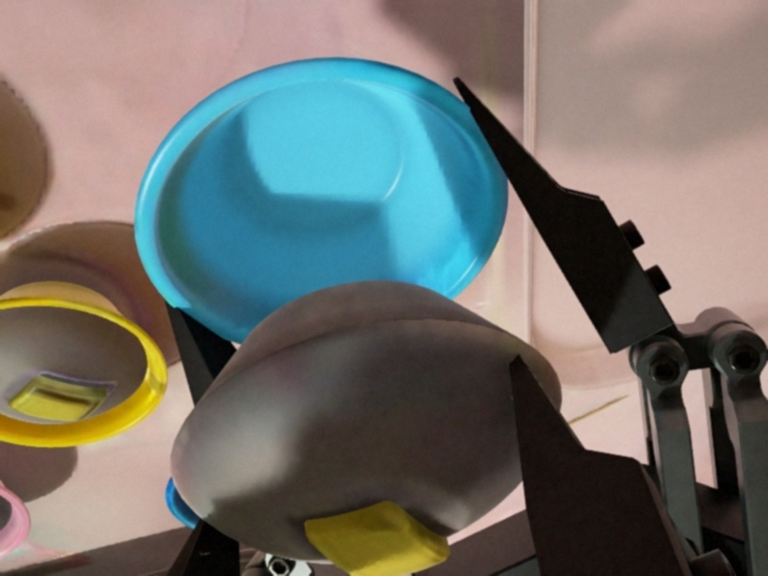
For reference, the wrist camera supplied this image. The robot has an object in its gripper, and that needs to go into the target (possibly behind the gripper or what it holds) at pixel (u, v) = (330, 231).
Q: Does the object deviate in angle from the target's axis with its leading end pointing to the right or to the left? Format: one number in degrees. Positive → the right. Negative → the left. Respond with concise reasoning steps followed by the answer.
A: Leading end at (354, 355)
30 mm back along its center line: (389, 513)
If it were straight, that would be at (387, 507)
The difference has a component of 0.8 px to the right
At about 6.66 px/mm, that's 0.8 / 6.66 = 0.1 mm
Its rear end leans asin(0.1 / 30) = 0° that way
Final answer: 0

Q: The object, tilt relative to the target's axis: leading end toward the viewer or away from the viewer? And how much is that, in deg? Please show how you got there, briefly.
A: Leading end at (354, 355)
30 mm back along its center line: (389, 513)
If it were straight, that would be at (387, 507)
The difference has a component of 6.4 px away from the viewer
At about 3.27 px/mm, that's 6.4 / 3.27 = 2.0 mm
Its rear end leans asin(2.0 / 30) = 4° that way, so its leading end points toward the viewer
Final answer: 4° toward
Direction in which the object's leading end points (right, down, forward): [-0.20, -0.74, 0.64]
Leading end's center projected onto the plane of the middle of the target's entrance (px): (327, 231)
